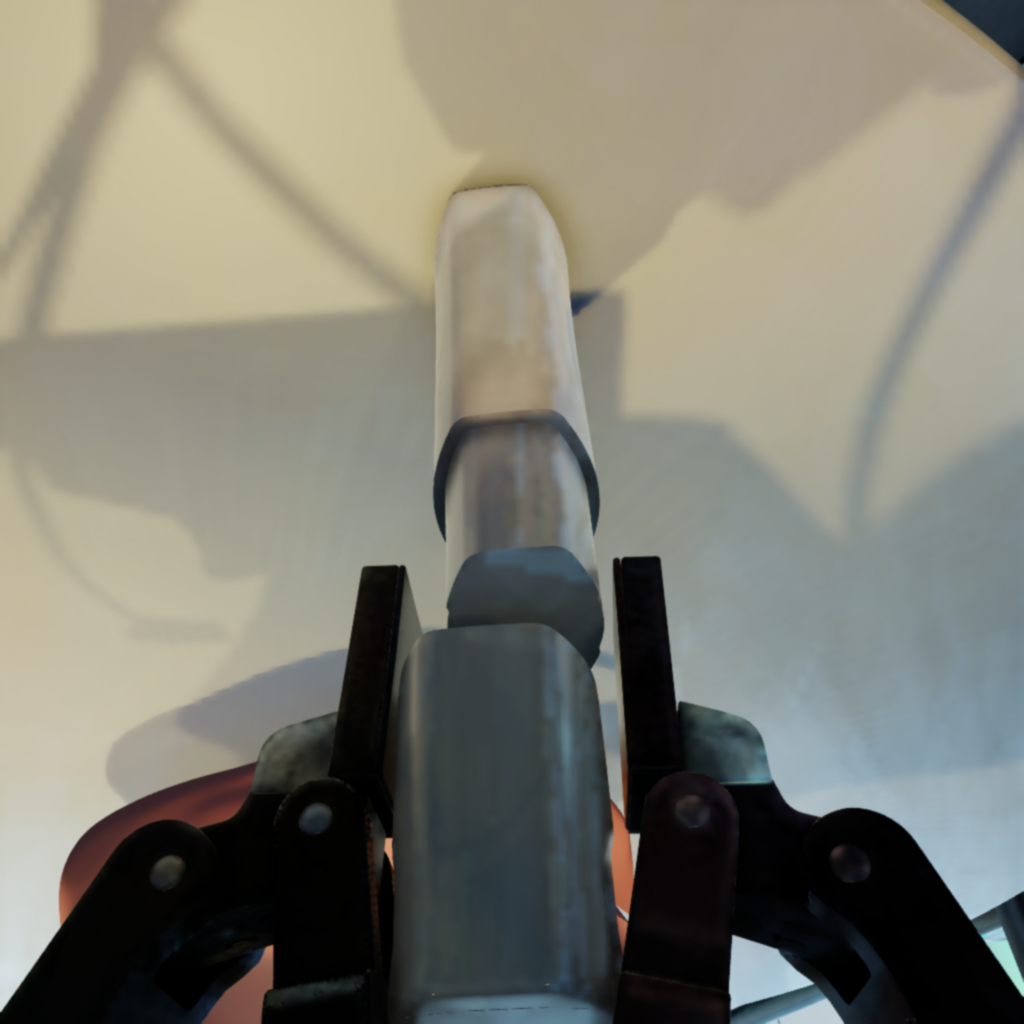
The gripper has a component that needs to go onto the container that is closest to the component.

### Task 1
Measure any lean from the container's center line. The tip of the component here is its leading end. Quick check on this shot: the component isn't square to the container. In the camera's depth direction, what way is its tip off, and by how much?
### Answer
Toward the camera, 6°

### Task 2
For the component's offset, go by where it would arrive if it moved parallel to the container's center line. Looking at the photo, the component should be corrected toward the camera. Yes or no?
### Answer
Yes

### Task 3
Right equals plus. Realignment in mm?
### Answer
4.4 mm

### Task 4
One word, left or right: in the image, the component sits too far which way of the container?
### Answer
left
